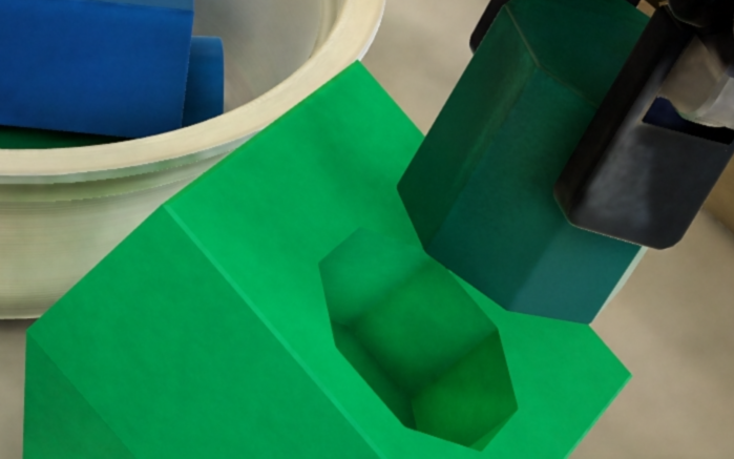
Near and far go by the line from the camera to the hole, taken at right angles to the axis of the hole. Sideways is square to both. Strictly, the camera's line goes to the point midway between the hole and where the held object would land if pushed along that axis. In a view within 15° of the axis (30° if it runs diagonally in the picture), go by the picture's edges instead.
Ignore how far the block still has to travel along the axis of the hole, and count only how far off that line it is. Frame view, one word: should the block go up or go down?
down

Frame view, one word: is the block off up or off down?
up

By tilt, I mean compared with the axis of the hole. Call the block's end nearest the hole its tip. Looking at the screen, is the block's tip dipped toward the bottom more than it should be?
Yes

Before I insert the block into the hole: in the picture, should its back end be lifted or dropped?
Dropped

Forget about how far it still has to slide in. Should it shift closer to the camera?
Yes
